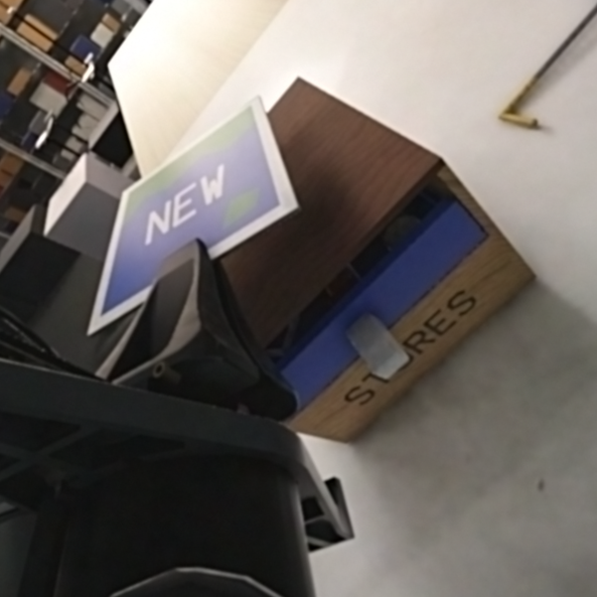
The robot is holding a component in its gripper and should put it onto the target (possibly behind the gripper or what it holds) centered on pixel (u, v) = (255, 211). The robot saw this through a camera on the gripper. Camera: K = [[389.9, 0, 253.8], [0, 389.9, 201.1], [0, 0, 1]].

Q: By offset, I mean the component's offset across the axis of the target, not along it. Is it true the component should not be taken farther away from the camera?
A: No
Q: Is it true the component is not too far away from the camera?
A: Yes
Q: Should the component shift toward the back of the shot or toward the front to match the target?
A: Toward the back
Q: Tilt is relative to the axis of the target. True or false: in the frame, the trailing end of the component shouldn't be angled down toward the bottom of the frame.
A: False
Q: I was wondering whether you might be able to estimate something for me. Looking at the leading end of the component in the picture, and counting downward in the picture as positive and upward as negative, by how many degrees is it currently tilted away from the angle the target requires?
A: +11°
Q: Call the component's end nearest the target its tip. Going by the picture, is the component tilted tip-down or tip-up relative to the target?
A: tip-down
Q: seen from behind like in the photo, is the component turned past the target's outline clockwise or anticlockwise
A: clockwise
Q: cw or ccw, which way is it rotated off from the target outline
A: cw
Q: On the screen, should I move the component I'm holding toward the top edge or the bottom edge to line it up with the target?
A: top
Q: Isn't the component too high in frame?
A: No
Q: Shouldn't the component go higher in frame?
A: Yes
